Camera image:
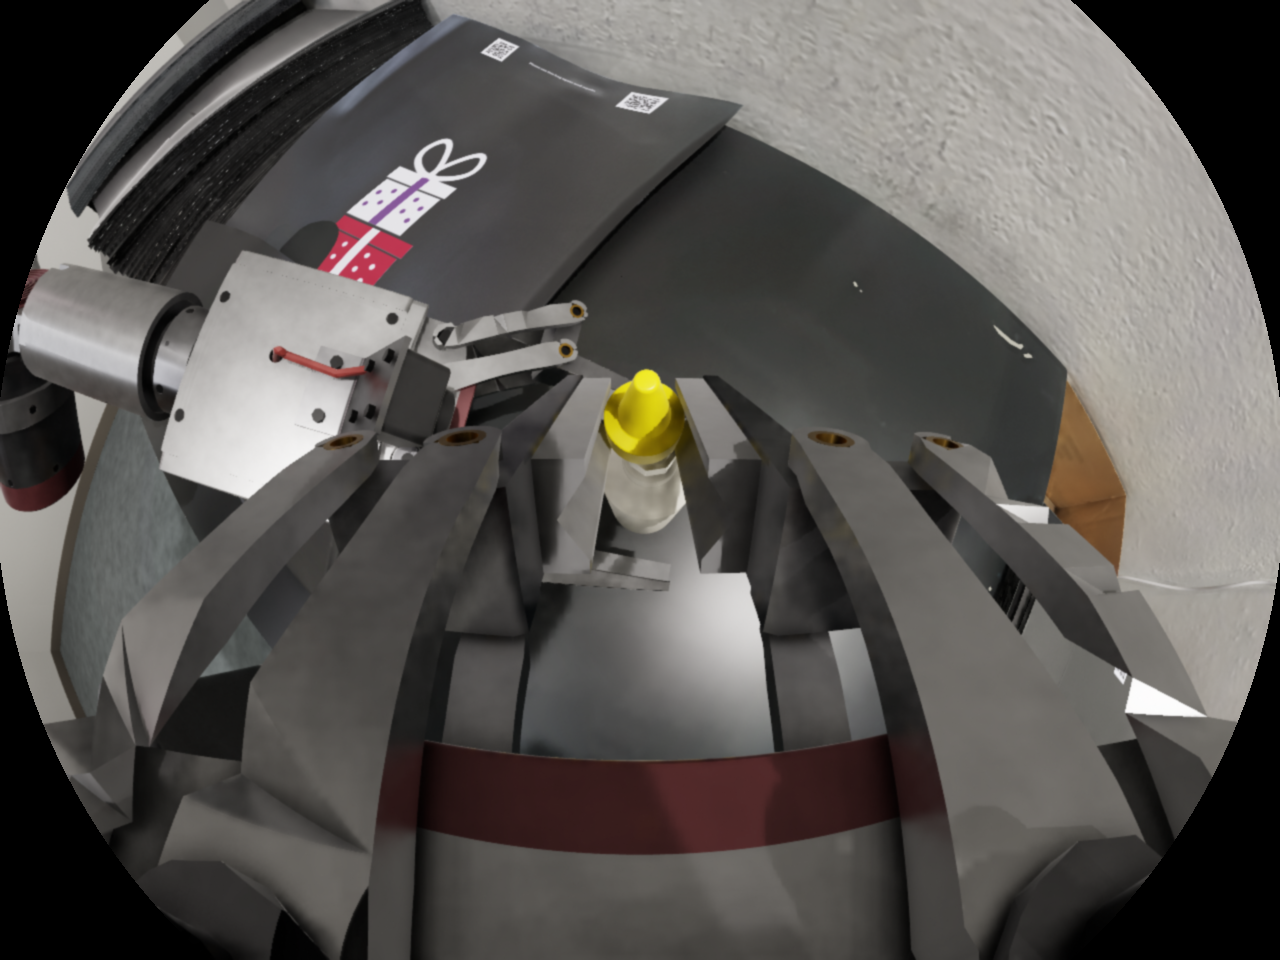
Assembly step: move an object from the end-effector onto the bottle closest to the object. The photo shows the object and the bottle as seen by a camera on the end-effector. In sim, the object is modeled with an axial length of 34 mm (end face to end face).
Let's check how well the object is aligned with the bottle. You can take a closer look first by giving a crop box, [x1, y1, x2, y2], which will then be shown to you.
[570, 360, 740, 530]
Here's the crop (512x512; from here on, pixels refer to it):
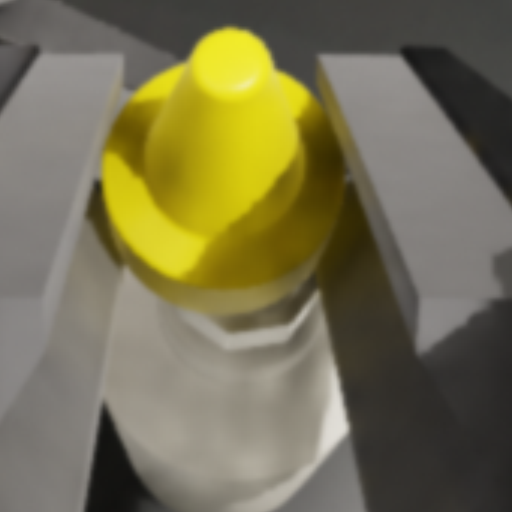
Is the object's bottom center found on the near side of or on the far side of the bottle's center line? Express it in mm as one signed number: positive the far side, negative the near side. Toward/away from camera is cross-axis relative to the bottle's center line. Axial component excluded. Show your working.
Bottom at [221, 207], bottle at [247, 255]
Gap along the axis ≈ 8.5 mm
Pushed straight on, it lands at [219, 232]
Its miss has a component of 19.1 px to the far side
Scale that way ≈ 10.14 px/mm
Offset = 19.1 / 10.14 = 1.9 mm
=> 1.9
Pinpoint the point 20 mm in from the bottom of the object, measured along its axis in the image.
[226, 132]
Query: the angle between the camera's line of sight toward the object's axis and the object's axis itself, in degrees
16
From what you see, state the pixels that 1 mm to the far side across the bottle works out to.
10.2
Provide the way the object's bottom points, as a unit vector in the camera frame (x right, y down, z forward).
[-0.01, 0.17, 0.99]
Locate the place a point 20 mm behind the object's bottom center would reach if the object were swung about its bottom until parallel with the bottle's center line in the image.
[226, 131]
